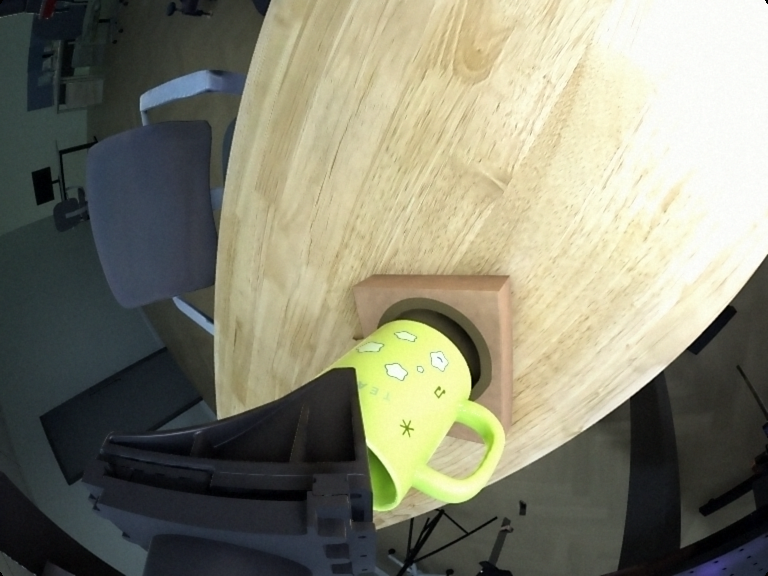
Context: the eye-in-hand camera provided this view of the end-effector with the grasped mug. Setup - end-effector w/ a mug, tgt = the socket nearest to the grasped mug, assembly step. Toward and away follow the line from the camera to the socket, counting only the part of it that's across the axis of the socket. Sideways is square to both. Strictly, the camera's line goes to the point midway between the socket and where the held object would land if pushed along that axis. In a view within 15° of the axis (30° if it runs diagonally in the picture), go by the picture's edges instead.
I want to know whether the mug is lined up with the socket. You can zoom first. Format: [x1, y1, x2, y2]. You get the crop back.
[300, 190, 570, 460]
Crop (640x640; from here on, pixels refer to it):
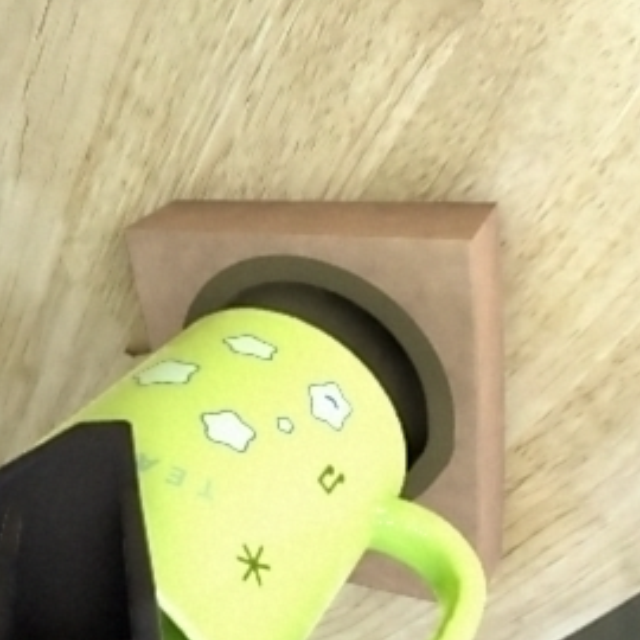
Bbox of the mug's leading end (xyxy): [171, 307, 406, 530]
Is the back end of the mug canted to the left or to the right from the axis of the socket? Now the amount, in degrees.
0°
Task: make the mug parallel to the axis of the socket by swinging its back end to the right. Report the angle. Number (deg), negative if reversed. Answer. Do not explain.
0
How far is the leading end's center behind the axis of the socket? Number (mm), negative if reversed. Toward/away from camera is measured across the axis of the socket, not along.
-14
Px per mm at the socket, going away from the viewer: 2.1
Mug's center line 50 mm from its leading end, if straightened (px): (190, 527)
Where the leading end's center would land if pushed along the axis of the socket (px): (328, 373)
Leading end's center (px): (281, 427)
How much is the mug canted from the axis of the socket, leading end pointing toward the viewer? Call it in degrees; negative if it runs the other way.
1
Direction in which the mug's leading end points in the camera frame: [0.55, -0.36, 0.75]
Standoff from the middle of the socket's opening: 34 mm
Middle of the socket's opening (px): (309, 397)
